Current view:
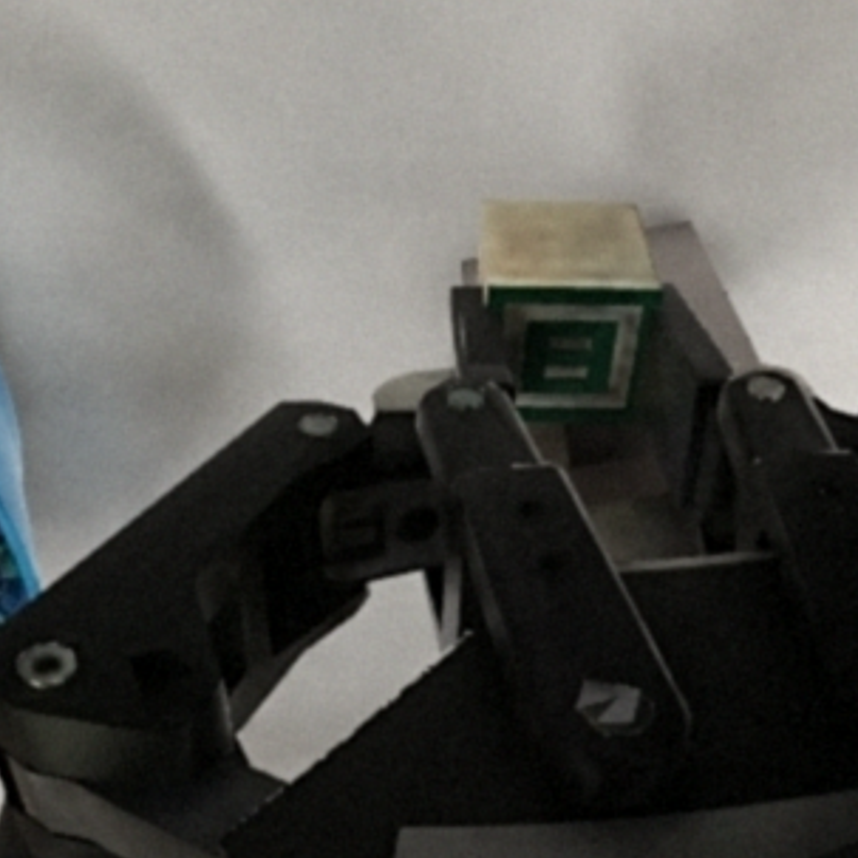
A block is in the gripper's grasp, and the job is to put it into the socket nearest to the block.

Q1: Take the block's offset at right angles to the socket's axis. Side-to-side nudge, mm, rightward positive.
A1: 15.9 mm
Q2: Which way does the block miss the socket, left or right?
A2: left
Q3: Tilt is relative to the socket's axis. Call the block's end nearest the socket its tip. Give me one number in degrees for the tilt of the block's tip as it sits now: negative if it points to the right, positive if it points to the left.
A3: +12.5°
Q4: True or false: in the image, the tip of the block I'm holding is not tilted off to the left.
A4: False
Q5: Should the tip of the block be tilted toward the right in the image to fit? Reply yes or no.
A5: yes
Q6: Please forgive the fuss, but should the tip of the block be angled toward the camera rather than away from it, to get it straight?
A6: Yes
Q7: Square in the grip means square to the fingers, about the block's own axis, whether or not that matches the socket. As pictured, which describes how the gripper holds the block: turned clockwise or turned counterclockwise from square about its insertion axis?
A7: It's held turned clockwise from square.
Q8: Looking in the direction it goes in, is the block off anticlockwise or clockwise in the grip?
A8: clockwise
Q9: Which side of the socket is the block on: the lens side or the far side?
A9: the far side
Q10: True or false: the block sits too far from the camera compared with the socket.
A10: True
